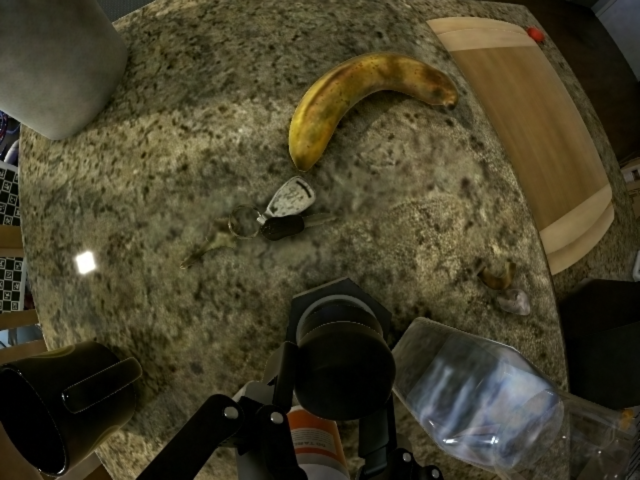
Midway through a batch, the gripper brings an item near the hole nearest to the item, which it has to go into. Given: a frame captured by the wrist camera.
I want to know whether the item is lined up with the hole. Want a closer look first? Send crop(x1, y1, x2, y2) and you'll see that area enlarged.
crop(230, 260, 420, 450)
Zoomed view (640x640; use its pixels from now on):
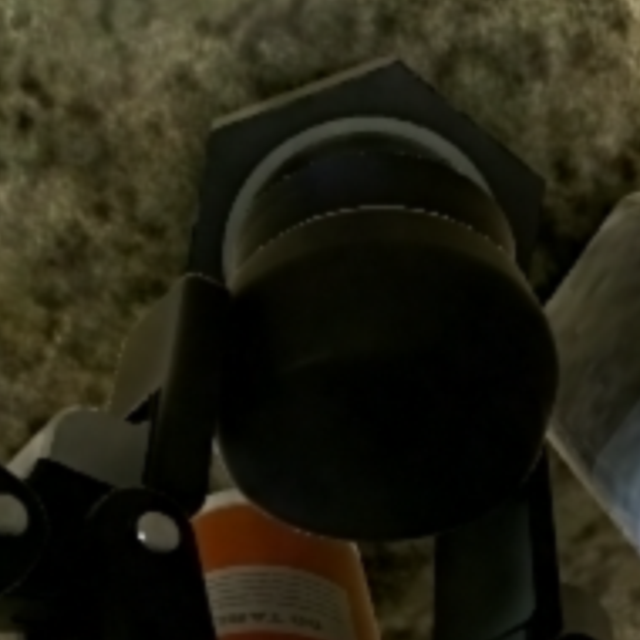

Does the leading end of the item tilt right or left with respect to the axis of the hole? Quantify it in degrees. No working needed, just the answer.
right, 5°

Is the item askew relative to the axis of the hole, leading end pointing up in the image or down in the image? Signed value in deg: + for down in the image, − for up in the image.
-26

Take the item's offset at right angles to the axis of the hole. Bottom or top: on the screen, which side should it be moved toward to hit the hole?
bottom

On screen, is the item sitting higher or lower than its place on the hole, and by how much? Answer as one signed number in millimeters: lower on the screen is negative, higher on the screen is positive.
+3.6 mm

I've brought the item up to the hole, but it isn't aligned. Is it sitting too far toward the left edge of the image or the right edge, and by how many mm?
The left edge, 1.7 mm

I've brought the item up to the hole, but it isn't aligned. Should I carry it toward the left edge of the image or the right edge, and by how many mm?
The right edge, 1.7 mm
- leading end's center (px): [373, 268]
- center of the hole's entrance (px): [365, 256]
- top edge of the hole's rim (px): [366, 131]
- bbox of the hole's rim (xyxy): [238, 131, 488, 374]
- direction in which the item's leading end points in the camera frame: [0.03, -0.34, 0.94]
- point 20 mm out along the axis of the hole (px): [379, 280]

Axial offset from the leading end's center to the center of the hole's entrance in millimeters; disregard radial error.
Hard to tell from nearly end-on: about 23 to 43 mm. A side view would settle it.
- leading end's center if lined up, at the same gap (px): [383, 288]
